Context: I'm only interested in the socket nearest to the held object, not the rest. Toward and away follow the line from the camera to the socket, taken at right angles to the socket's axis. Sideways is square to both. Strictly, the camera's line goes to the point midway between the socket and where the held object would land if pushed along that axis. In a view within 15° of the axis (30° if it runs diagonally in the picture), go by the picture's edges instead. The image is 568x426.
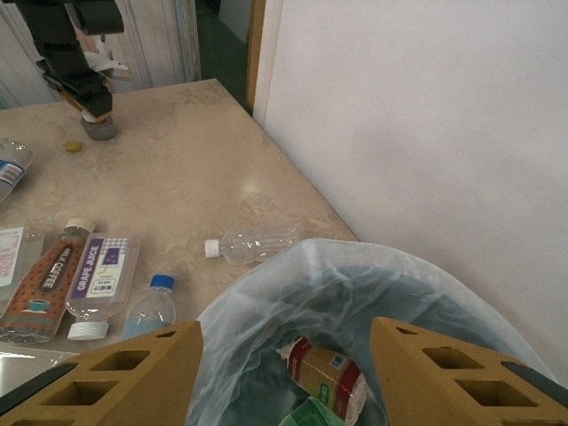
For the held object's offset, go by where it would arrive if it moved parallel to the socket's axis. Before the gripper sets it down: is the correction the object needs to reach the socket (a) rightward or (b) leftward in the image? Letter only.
a
